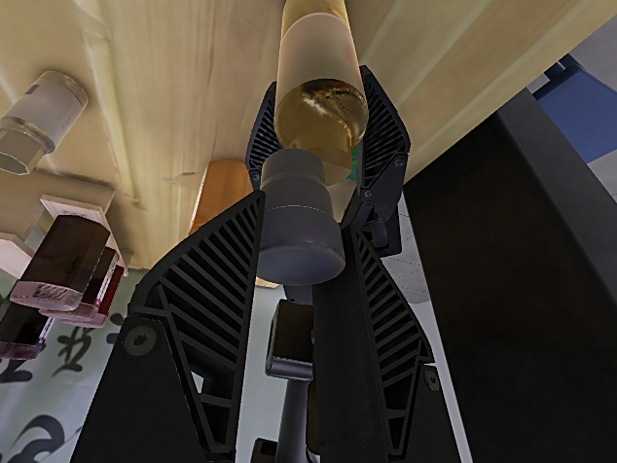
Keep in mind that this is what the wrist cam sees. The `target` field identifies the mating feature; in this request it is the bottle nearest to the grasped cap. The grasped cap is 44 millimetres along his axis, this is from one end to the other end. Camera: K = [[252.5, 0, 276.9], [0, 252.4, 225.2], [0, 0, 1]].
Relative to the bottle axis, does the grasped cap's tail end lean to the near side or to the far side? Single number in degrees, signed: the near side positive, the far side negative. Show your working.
If it were straight, the grasped cap would be seen about 47° from end-on
It's seen about 45° from end-on
Its tail end leans 47 - 45 = 2° to the near side, so its leading end points to the far side
So: 2

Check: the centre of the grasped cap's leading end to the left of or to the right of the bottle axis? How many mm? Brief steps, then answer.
Leading end at (292, 172), bottle at (322, 168)
Gap along the axis ≈ 2.7 mm
Pushed straight on, it lands at (293, 167)
Its miss has a component of 29.7 px left
Scale that way ≈ 2.34 px/mm
Offset = 29.7 / 2.34 = 12.7 mm
So: left, 12.7 mm
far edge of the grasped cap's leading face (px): (294, 193)
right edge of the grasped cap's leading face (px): (324, 170)
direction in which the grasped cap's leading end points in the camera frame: [0.04, -0.83, 0.55]
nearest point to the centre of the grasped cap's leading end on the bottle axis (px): (323, 173)
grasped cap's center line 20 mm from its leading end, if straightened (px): (292, 211)
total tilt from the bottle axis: 3°
